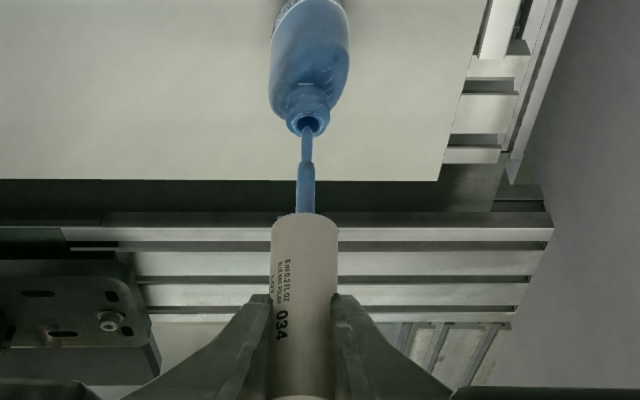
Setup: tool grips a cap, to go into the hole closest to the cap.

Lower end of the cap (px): [307, 127]
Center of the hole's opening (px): [308, 125]
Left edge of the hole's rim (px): [296, 125]
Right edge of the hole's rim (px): [319, 125]
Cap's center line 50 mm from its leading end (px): [303, 287]
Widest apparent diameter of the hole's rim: 22 px
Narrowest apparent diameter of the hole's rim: 16 px
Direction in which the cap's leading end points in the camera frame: [0.01, -0.82, 0.57]
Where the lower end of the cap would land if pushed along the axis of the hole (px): [307, 124]
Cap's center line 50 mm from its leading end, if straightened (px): [306, 274]
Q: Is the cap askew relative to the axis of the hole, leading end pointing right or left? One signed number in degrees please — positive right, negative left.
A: 1
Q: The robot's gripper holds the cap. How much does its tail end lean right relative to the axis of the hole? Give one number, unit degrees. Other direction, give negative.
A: -1
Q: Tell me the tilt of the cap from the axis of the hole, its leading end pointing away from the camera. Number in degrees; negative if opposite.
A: -7
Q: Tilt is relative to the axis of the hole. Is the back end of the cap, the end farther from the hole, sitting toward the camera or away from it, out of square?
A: Away from it
